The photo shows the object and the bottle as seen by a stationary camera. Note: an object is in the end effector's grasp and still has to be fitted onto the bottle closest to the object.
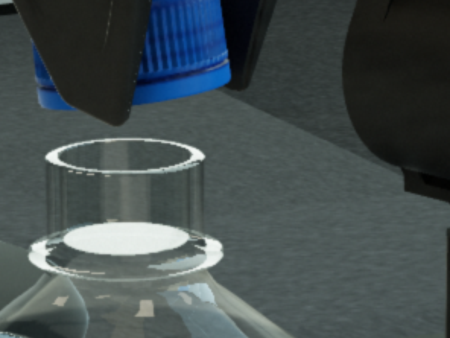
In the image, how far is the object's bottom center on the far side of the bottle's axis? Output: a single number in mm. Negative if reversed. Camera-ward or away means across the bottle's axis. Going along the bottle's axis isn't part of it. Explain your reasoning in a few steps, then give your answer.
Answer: Bottom at (135, 91), bottle at (124, 155)
Gap along the axis ≈ 11.1 mm
Pushed straight on, it lands at (135, 156)
Its miss has a component of 1.7 px to the near side
Scale that way ≈ 1.41 px/mm
Offset = 1.7 / 1.41 = 1.2 mm
Answer: -1.2

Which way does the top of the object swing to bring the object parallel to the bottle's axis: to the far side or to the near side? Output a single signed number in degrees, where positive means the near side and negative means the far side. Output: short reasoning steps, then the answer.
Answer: If it were straight, the object would be seen about 78° from end-on
It's seen about 82° from end-on
Its top leans 82 - 78 = 4° to the far side, so its bottom points to the near side
Answer: 4

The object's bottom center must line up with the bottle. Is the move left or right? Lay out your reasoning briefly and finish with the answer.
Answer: Bottom at (135, 91), bottle at (124, 155)
Gap along the axis ≈ 11.1 mm
Pushed straight on, it lands at (135, 156)
Its miss has a component of 11.1 px right
Scale that way ≈ 6.01 px/mm
Offset = 11.1 / 6.01 = 1.8 mm
Answer: Left
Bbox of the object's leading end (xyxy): [39, 73, 231, 110]
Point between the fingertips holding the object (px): (151, 96)
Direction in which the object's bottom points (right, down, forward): [0.13, 0.97, 0.19]
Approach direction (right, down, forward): [0.01, 0.96, 0.27]
